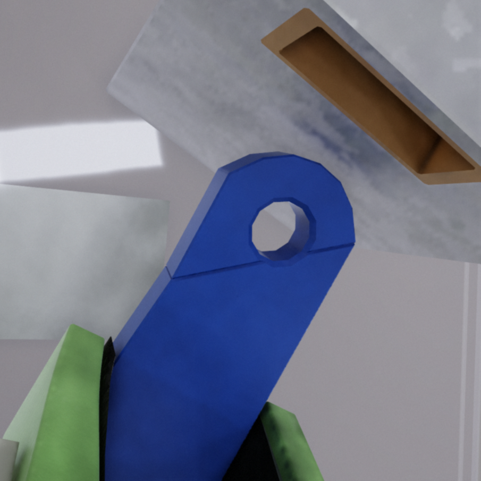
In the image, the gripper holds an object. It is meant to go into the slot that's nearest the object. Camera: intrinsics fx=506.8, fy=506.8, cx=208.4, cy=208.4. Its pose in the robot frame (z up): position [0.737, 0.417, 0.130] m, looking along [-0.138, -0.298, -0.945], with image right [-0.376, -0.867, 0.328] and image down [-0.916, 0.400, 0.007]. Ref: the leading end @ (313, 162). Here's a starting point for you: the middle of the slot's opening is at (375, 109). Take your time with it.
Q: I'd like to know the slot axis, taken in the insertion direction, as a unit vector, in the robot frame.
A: [0.53, -0.85, 0.00]
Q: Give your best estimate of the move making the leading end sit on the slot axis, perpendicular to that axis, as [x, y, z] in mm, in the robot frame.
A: [3.6, 2.3, 17.6]
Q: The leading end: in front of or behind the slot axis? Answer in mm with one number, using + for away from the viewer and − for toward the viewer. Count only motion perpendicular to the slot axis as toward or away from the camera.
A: 17.8
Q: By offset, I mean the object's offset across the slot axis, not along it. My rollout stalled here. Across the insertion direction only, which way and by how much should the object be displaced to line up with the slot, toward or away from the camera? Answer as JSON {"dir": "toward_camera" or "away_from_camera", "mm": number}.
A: {"dir": "toward_camera", "mm": 17.8}
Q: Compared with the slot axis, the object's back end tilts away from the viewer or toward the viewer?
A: Away
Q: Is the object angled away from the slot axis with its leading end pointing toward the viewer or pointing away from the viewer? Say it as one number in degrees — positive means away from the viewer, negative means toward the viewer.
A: -13.1
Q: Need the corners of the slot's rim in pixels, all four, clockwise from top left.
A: (277, 51), (319, 25), (476, 169), (418, 174)
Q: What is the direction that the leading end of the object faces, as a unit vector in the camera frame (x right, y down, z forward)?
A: [0.51, -0.86, -0.05]
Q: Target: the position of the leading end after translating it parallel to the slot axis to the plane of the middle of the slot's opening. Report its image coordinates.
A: (323, 145)
